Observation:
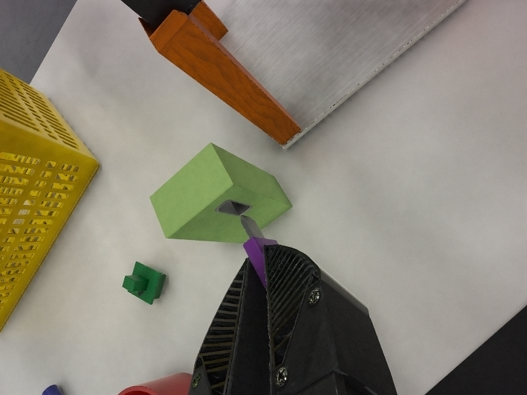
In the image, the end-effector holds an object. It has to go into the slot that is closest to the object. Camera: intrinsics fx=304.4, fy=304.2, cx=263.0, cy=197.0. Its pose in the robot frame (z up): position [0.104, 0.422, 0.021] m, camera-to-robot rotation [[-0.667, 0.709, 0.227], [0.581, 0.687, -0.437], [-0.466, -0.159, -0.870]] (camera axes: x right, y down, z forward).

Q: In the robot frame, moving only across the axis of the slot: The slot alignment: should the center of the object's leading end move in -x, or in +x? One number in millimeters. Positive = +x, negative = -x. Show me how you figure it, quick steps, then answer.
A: Move right ≈ -3.1 mm, along [-0.90, 0.15, -0.41]
Move away from the camera ≈ 3.7 mm, along [0.41, -0.07, -0.91]
x: -3.1 × -0.9 + 3.7 × 0.41 = 4.3 mm
Answer: +4.3
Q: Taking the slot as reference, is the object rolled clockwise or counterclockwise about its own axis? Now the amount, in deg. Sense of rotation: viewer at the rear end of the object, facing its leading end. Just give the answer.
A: 3 deg counterclockwise
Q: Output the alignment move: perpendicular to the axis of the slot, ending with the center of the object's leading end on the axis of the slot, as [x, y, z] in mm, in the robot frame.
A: [4.3, -0.7, -2.0]
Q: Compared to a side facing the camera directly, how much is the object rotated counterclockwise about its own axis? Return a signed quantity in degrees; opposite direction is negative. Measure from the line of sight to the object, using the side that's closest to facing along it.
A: +26
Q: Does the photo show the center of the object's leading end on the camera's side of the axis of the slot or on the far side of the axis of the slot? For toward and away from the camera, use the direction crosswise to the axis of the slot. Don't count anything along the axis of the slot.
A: Camera's side
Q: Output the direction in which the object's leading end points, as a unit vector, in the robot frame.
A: [-0.10, -0.99, -0.08]
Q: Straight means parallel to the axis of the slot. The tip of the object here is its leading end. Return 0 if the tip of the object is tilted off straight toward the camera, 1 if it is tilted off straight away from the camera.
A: 1
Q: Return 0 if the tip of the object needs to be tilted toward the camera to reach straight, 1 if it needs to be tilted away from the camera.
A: 0
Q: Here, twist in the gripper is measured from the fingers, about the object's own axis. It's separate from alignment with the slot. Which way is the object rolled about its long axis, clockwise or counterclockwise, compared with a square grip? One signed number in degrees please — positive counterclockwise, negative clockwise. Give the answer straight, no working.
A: -2
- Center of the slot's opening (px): (234, 208)
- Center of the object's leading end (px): (244, 216)
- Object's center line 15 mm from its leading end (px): (256, 237)
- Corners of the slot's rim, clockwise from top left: (216, 210), (229, 200), (250, 206), (239, 215)
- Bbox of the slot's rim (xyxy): [216, 200, 250, 215]
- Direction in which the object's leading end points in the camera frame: [-0.47, -0.74, 0.48]
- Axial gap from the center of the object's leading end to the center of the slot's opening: 8.9 mm
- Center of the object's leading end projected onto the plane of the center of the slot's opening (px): (238, 203)
